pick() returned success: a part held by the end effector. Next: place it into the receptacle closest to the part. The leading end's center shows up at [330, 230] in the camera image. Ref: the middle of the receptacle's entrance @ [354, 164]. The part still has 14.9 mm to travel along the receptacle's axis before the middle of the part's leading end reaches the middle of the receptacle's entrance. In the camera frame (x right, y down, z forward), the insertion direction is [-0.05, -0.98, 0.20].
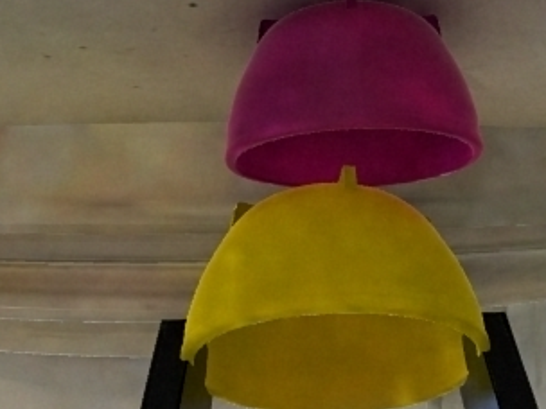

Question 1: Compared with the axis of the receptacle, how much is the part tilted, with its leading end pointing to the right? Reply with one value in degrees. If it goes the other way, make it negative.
0
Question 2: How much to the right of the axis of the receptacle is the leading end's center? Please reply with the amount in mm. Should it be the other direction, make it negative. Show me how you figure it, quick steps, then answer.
Leading end at [330, 230], receptacle at [354, 164]
Gap along the axis ≈ 14.9 mm
Pushed straight in, it lands at [327, 165]
Its miss has a component of 26.8 px to the left
Scale that way ≈ 4.37 px/mm
Offset = 26.8 / 4.37 = 6.1 mm
So: -6.1
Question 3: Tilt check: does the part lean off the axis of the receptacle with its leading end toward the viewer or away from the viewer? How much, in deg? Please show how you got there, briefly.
If it were straight, the part would be seen about 83° from end-on
It's seen about 55° from end-on
Its rear end leans 83 - 55 = 28° toward the viewer, so its leading end points away from the viewer
So: away, 28°
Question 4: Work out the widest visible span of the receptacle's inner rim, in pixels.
238 px
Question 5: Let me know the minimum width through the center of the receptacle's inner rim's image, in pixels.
58 px
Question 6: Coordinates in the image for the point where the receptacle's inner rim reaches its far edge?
[353, 187]
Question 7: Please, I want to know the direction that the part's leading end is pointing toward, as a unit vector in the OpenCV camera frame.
[-0.08, -0.76, 0.64]
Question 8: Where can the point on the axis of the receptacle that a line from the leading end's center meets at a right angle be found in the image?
[357, 229]
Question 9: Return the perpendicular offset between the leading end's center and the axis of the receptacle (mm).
6.1 mm
